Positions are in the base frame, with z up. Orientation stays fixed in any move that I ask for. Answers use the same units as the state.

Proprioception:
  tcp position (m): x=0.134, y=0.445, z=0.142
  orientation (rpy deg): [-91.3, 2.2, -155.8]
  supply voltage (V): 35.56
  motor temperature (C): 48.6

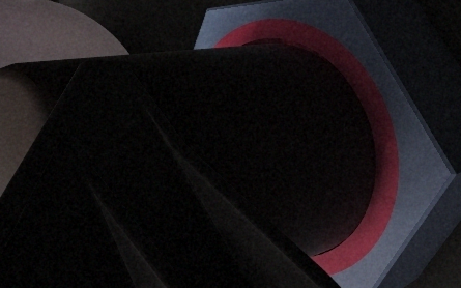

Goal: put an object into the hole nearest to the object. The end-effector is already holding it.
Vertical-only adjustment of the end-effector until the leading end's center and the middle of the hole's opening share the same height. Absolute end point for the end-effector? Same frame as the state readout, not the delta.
x=0.134, y=0.445, z=0.140
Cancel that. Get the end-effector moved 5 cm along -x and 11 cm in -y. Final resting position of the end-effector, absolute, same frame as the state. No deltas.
x=0.084, y=0.335, z=0.142
